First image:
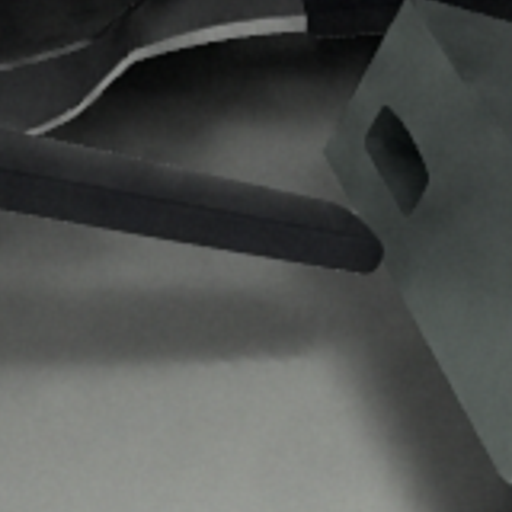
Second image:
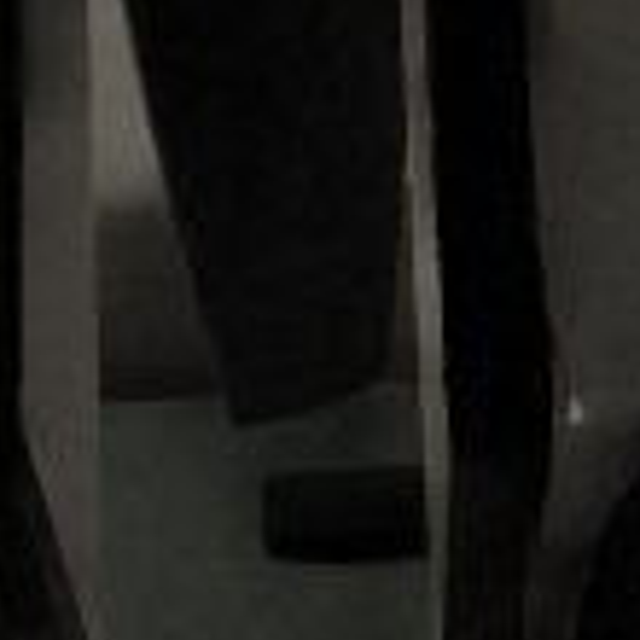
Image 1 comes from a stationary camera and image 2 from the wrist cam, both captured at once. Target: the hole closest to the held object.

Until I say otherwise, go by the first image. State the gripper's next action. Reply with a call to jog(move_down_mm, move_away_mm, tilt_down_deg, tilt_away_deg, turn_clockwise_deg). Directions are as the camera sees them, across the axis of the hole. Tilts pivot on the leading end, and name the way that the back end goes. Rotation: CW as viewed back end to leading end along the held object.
jog(-7.6, -0.8, 0, 0, 14)
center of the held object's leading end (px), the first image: (364, 239)
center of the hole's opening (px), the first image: (397, 158)
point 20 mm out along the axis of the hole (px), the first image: (197, 110)
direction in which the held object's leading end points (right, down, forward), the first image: [0.85, 0.16, 0.50]
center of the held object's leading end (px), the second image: (305, 387)
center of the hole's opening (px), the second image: (367, 514)
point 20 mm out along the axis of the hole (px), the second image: (363, 398)
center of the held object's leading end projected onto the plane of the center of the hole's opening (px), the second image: (305, 392)
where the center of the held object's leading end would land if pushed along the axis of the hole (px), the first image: (373, 241)
